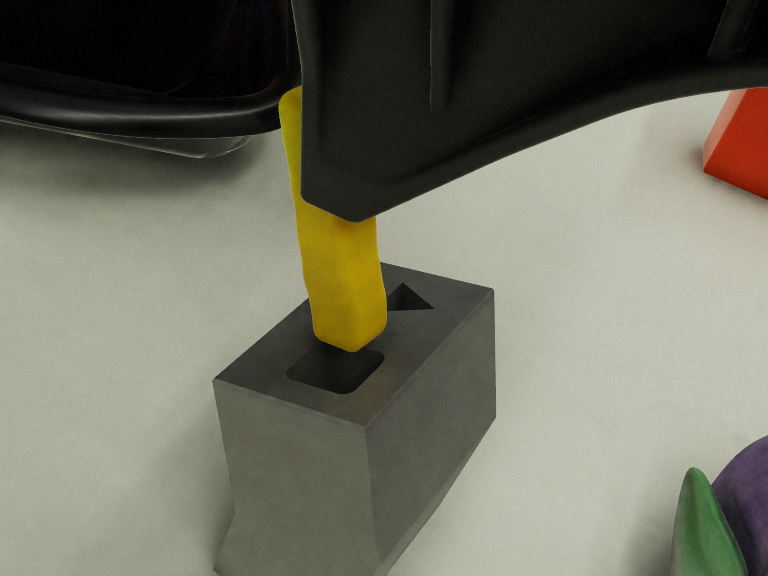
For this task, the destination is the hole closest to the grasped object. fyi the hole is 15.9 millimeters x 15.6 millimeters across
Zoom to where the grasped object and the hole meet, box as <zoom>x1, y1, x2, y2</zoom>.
<zoom>250, 140, 540, 430</zoom>
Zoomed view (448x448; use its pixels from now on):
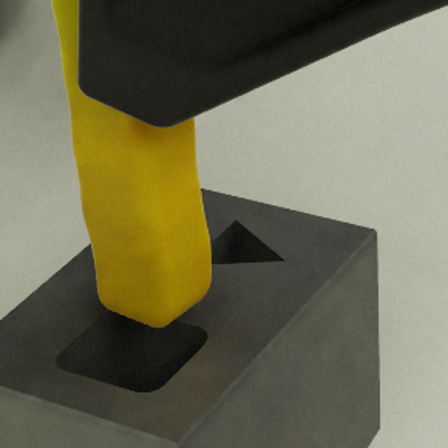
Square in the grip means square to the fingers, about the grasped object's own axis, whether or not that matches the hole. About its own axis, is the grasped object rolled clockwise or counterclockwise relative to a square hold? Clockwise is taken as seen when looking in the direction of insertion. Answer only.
Clockwise
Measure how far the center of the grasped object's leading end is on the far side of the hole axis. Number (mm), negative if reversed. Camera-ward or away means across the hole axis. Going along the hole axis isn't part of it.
+6.3
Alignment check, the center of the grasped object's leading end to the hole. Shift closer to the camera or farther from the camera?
Closer
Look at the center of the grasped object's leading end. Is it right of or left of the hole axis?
Right
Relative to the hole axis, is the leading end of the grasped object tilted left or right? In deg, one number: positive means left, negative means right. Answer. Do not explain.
-1.1
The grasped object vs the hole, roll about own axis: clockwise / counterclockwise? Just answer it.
Clockwise
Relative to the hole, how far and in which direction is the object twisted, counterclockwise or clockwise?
It's twisted 7.3° clockwise.
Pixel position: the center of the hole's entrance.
(132, 348)
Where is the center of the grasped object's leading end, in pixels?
(156, 305)
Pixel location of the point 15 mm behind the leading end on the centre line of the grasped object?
(144, 207)
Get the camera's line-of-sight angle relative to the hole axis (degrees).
55.3
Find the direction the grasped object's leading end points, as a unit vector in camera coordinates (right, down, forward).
[0.08, 0.85, 0.52]
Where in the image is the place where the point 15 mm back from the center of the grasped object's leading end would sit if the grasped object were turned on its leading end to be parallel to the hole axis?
(146, 206)
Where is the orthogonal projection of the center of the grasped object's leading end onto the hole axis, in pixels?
(131, 335)
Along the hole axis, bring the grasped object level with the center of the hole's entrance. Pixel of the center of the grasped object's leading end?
(157, 318)
